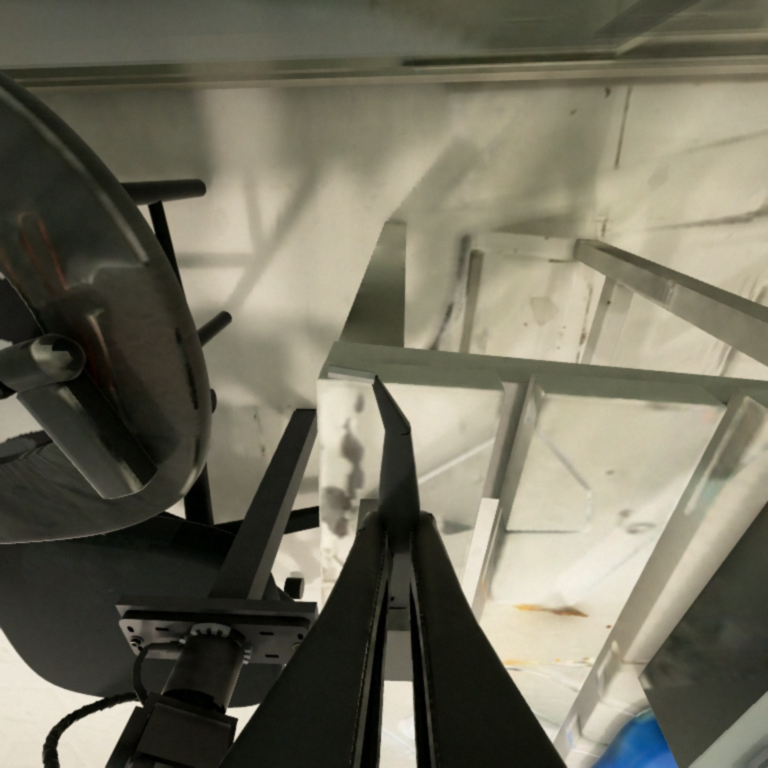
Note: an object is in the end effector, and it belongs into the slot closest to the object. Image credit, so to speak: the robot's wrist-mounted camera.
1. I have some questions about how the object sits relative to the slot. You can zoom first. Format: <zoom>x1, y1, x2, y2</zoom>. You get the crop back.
<zoom>350, 510, 510, 670</zoom>
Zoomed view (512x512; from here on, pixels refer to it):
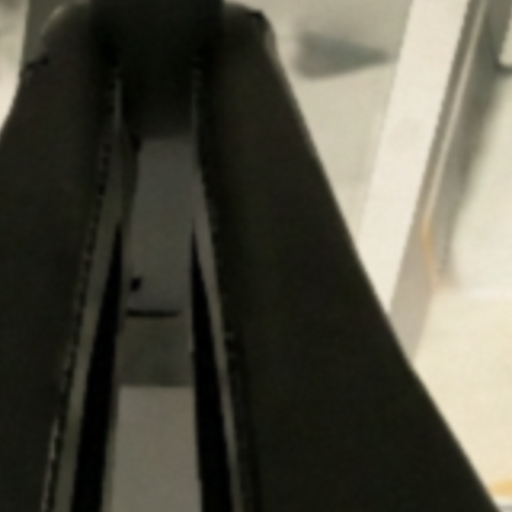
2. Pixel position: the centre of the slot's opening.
[136, 301]
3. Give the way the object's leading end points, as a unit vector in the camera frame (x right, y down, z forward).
[0.04, 0.71, 0.70]
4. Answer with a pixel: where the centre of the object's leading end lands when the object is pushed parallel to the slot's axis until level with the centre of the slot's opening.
[160, 318]
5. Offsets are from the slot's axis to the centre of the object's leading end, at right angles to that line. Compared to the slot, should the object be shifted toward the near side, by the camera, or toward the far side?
Toward the far side, 1.8 mm.
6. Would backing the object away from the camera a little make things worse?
No
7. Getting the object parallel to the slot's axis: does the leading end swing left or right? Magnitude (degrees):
Left, 0.6°
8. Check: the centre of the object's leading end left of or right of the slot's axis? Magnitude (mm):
Right, 2.4 mm
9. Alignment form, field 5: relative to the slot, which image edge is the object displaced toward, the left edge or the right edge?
Right edge
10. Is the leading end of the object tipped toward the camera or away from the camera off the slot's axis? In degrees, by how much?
Away, 16.6°
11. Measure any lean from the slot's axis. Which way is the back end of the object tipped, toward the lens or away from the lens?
Toward the lens
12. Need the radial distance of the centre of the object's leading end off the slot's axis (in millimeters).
3.0 mm
